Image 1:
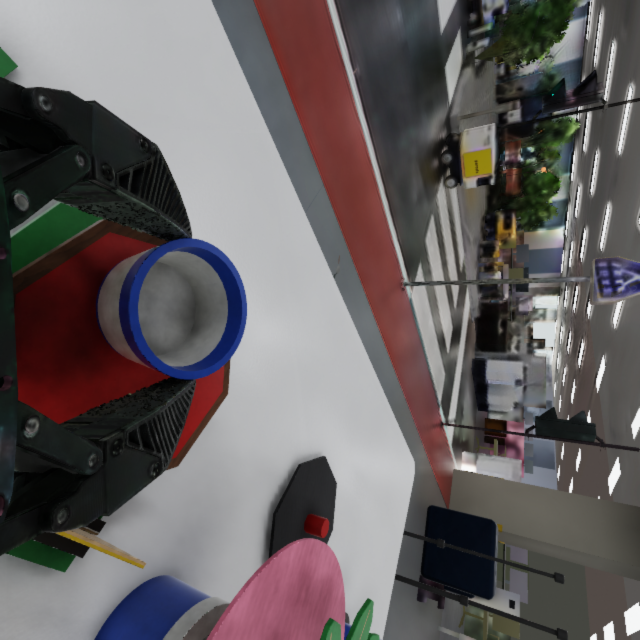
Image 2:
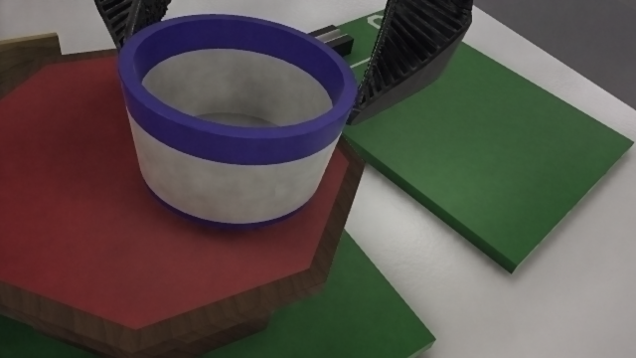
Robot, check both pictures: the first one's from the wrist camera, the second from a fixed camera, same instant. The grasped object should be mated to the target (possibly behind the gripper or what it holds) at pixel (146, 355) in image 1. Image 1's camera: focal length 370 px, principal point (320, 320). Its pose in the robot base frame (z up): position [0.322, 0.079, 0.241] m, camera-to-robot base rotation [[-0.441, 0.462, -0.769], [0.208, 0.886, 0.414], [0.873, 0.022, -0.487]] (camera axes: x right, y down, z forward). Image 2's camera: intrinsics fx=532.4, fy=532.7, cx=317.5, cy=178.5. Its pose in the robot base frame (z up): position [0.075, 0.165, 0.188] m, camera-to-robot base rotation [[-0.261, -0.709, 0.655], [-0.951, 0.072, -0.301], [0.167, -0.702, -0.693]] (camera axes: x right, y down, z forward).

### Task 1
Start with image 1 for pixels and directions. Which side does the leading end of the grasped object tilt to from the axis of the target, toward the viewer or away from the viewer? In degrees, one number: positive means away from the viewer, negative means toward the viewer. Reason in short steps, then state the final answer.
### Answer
Leading end at (152, 308)
30 mm back along its center line: (187, 309)
If it were straight, that would be at (190, 309)
The difference has a component of 3.5 px toward the viewer
At about 1.58 px/mm, that's 3.5 / 1.58 = 2.2 mm
Its tail end leans asin(2.2 / 30) = 4° that way, so its leading end points away from the viewer
Answer: +4
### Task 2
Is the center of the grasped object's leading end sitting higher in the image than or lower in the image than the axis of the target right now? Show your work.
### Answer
Leading end at (152, 308), target at (146, 355)
Gap along the axis ≈ 4.0 mm
Pushed straight on, it lands at (147, 308)
Its miss has a component of 46.5 px toward the top of the picture
Scale that way ≈ 1.81 px/mm
Offset = 46.5 / 1.81 = 25.7 mm
Answer: Higher
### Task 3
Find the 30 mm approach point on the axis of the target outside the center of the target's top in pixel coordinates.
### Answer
(183, 359)
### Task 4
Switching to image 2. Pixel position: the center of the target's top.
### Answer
(161, 153)
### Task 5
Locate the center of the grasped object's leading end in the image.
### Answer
(232, 165)
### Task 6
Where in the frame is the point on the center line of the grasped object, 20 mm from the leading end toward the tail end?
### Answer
(237, 116)
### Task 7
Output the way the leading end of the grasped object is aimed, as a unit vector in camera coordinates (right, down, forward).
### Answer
[-0.18, 0.75, 0.64]
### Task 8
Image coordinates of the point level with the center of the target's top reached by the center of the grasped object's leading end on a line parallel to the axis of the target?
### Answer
(232, 174)
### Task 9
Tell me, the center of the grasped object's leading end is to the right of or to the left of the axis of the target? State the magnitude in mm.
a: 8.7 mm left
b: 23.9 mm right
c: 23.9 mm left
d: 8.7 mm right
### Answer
b
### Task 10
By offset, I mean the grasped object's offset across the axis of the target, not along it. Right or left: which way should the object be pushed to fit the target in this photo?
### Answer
It should be pushed to the left.
